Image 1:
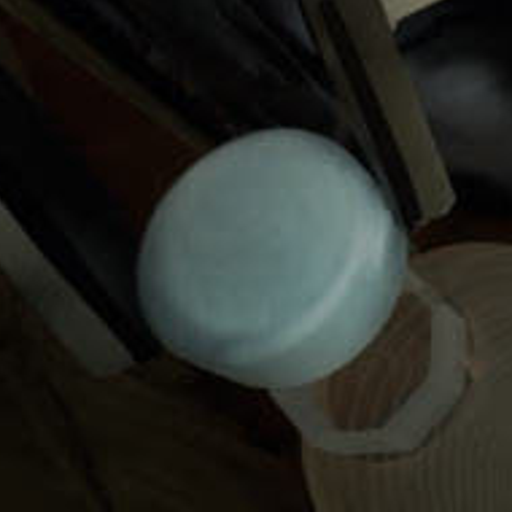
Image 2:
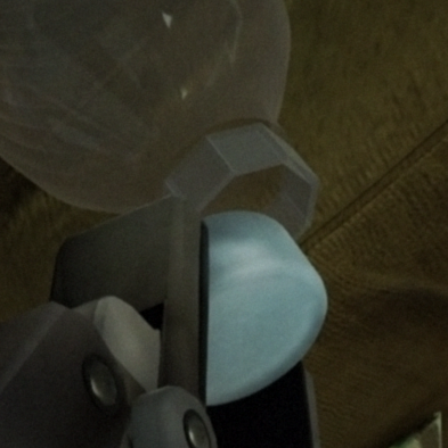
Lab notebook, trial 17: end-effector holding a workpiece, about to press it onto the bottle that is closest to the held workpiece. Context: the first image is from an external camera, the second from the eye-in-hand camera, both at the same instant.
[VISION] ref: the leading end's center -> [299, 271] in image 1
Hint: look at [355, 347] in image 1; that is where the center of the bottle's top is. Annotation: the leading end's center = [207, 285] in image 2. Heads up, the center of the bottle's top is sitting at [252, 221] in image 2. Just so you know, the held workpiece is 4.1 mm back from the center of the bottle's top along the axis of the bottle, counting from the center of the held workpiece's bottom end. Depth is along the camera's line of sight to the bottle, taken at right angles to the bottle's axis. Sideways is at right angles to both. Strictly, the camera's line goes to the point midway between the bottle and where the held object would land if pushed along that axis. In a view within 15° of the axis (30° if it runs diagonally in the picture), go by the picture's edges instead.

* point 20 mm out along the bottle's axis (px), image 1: [276, 303]
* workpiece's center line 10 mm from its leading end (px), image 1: [259, 244]
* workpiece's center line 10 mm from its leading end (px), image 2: [234, 329]
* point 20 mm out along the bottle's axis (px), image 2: [315, 306]
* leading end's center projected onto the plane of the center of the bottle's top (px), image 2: [196, 268]
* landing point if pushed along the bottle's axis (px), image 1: [314, 281]

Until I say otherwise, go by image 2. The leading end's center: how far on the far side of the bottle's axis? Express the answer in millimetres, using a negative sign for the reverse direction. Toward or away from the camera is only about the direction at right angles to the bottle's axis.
2

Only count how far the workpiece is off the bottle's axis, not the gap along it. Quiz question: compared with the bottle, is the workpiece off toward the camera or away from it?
Away from it
